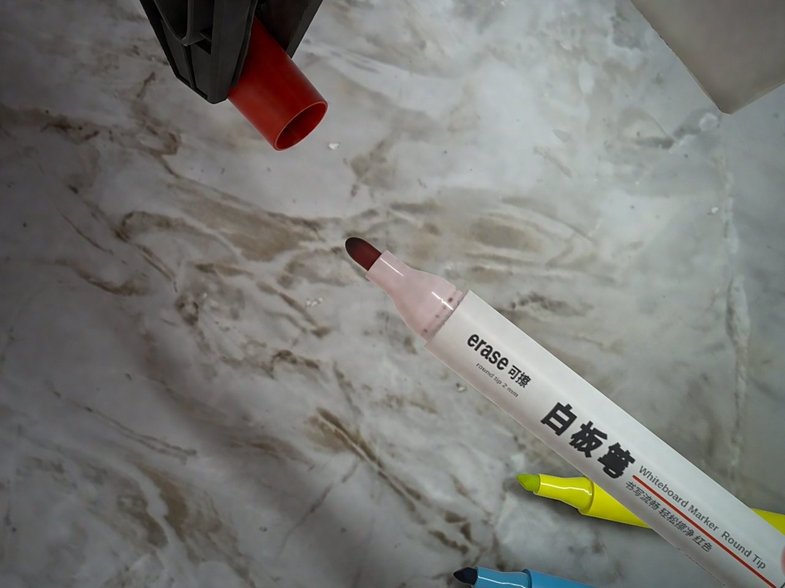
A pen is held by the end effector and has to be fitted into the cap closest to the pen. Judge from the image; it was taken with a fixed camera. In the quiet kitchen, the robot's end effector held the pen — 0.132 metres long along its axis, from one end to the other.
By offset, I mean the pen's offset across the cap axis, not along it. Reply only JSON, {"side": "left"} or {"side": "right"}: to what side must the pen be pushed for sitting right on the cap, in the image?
{"side": "right"}
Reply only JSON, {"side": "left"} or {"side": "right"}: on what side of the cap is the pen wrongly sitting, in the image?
{"side": "left"}
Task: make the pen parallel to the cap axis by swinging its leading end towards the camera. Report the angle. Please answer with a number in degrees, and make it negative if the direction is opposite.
-1
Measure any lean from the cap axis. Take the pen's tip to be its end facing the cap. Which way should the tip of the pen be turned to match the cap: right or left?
Right
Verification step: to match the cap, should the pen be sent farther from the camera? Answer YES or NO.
YES
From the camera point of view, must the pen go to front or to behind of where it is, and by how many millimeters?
To behind, 4.7 mm
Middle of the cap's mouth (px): [301, 126]
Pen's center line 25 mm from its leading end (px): [439, 313]
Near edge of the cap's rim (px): [295, 117]
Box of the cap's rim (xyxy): [277, 104, 324, 147]
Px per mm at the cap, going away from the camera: 1.5
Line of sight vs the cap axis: 71°
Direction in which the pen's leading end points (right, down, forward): [-0.78, -0.62, 0.03]
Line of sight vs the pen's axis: 82°
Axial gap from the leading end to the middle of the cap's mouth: 26.2 mm
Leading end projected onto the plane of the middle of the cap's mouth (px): [266, 147]
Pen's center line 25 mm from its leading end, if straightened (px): [424, 329]
